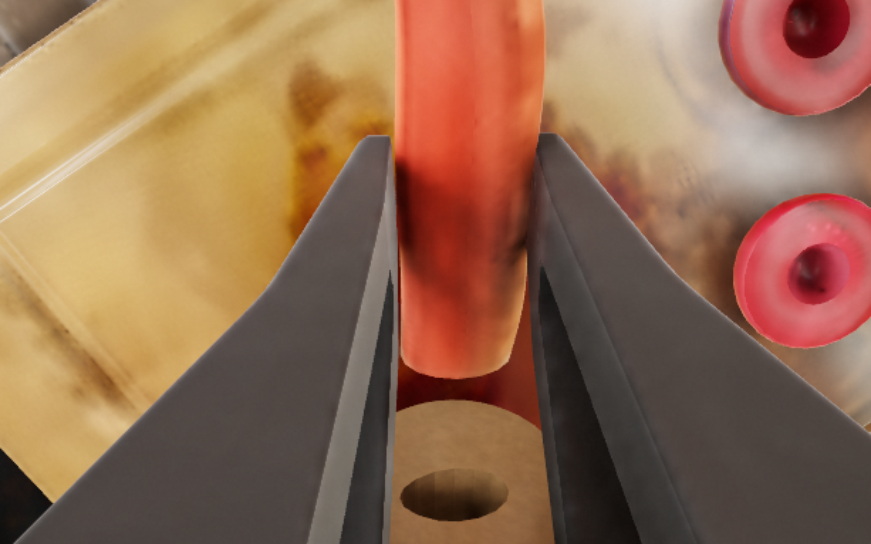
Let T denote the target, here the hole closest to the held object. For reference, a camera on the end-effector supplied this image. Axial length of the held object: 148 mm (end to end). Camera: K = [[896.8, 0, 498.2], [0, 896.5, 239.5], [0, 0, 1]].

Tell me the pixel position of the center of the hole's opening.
(454, 494)

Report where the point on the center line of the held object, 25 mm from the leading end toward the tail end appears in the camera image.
(463, 257)

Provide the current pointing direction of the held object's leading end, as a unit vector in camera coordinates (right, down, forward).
[-0.05, 0.60, 0.79]

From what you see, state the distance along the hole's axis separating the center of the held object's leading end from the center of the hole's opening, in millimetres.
25.9

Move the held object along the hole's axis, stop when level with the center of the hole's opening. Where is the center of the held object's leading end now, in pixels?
(456, 467)

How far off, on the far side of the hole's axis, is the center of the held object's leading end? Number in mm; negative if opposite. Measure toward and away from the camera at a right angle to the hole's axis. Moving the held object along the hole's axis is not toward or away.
5.1

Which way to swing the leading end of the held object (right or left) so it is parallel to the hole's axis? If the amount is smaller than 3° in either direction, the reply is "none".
none

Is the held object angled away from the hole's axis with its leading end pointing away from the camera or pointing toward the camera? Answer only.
Away

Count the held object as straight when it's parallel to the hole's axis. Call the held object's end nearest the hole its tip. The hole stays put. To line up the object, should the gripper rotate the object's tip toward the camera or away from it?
Rotate the tip 13° toward the camera.

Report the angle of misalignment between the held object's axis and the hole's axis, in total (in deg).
13
